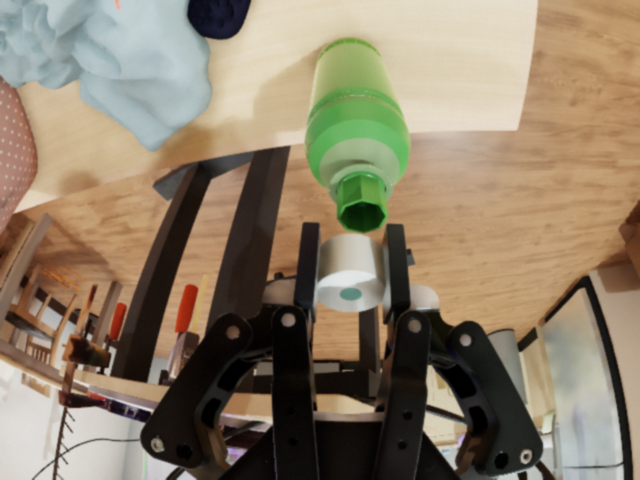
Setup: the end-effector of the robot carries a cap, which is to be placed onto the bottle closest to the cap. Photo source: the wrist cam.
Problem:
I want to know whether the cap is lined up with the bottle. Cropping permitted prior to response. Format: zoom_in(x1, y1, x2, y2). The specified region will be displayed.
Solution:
zoom_in(290, 150, 450, 310)
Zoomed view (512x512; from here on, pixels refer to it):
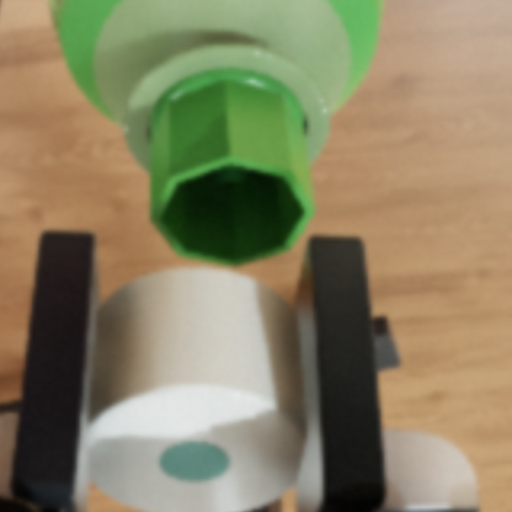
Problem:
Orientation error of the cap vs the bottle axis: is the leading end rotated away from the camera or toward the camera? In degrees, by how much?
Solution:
6° away
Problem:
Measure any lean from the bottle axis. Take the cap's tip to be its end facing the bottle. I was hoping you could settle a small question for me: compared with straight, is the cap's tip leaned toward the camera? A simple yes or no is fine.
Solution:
No
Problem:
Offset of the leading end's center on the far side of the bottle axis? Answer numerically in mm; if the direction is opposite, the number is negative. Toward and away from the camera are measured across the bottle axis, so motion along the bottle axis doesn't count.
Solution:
+4
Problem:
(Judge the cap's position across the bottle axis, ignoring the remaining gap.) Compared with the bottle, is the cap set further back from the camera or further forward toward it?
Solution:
Further back
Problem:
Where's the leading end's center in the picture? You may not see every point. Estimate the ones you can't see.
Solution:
(195, 339)
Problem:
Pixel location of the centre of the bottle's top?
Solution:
(232, 215)
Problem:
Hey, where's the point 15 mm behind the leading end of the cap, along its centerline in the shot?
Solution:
(194, 426)
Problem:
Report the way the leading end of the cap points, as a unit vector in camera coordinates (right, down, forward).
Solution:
[0.07, -0.72, 0.69]
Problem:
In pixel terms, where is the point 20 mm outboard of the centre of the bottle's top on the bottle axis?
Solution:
(238, 324)
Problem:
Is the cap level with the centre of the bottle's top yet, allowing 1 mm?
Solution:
No
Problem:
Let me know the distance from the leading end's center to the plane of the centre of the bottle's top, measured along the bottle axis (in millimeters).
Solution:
19
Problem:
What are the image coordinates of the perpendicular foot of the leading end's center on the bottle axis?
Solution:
(238, 321)
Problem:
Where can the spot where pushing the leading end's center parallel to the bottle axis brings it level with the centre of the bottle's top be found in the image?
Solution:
(193, 234)
